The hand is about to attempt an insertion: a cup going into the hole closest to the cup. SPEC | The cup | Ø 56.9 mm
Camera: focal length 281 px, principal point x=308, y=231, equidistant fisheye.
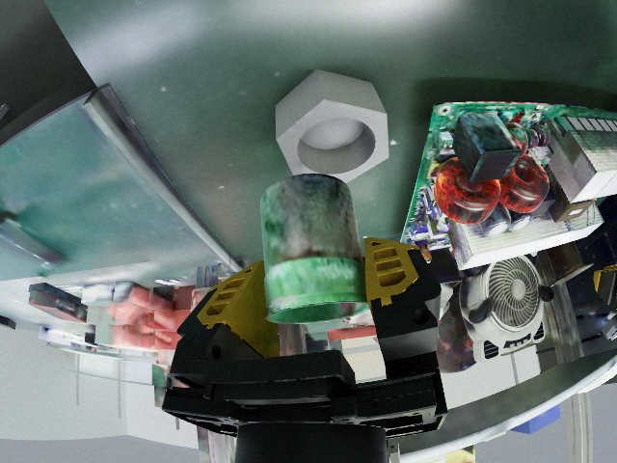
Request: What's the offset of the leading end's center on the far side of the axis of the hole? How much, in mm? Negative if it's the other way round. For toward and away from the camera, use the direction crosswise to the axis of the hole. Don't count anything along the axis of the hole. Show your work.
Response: Leading end at x=306, y=200, hole at x=336, y=148
Gap along the axis ≈ 47.0 mm
Pushed straight in, it lands at x=300, y=148
Its miss has a component of 6.0 px closer to the camera
Scale that way ≈ 0.97 px/mm
Offset = 6.0 / 0.97 = 6.2 mm
Final answer: -6.2

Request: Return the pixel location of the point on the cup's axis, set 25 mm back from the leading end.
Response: x=310, y=236

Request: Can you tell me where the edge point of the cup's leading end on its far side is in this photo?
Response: x=312, y=222

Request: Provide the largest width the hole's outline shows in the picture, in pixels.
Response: 79

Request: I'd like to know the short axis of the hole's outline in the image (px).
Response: 56

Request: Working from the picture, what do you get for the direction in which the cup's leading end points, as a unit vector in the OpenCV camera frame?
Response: [-0.10, -0.88, 0.46]

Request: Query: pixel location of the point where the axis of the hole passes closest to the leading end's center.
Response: x=348, y=199
